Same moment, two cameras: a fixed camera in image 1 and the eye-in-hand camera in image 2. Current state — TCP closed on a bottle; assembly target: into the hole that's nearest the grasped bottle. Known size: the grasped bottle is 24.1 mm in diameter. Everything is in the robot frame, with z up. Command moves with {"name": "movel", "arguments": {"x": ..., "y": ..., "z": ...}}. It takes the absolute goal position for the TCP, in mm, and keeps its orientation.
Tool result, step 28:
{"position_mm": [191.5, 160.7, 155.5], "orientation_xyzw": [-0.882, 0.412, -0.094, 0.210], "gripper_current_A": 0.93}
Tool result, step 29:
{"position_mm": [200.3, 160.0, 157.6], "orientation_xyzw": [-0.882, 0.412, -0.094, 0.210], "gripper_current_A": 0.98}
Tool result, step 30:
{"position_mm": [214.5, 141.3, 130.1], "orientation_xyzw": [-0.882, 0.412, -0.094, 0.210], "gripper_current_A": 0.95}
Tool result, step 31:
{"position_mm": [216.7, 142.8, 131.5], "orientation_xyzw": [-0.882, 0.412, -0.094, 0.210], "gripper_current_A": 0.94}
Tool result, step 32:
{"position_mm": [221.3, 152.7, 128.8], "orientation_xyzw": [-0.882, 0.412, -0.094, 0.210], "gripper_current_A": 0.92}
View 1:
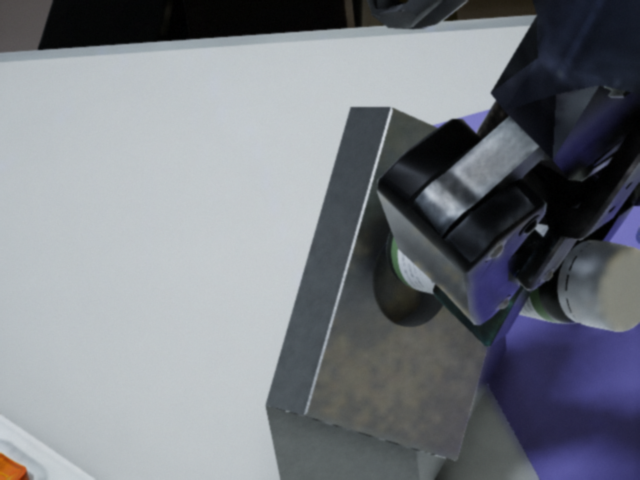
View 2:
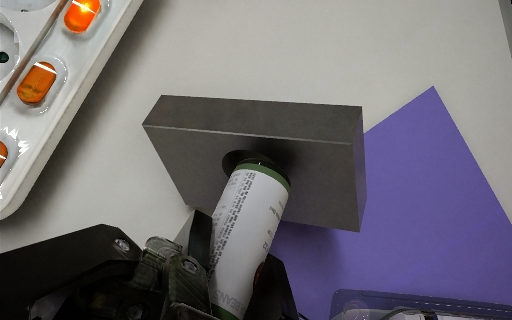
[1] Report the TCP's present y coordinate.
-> 152.7

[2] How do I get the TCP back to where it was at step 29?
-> {"name": "movel", "arguments": {"x": 200.3, "y": 160.0, "z": 157.6}}

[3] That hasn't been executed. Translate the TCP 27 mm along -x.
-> {"name": "movel", "arguments": {"x": 194.3, "y": 152.7, "z": 128.8}}
